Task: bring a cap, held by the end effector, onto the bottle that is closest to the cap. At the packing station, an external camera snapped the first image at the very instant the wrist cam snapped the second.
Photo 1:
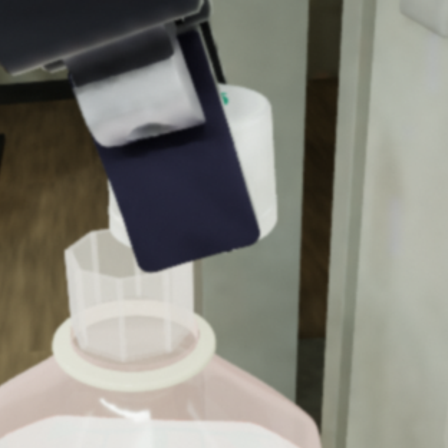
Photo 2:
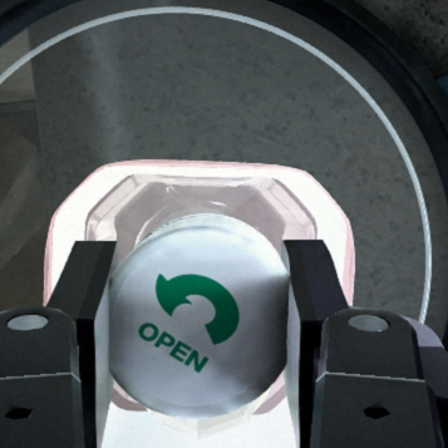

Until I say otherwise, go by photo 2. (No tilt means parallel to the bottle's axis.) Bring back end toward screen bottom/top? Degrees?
Toward screen top, 2°
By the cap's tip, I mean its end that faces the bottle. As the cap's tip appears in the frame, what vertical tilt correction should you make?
Tip tilted down
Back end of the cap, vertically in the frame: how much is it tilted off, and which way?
2°, down
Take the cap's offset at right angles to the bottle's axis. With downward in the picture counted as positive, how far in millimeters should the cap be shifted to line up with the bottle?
+12.7 mm
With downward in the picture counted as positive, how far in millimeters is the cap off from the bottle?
-12.7 mm
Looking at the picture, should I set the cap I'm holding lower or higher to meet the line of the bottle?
lower
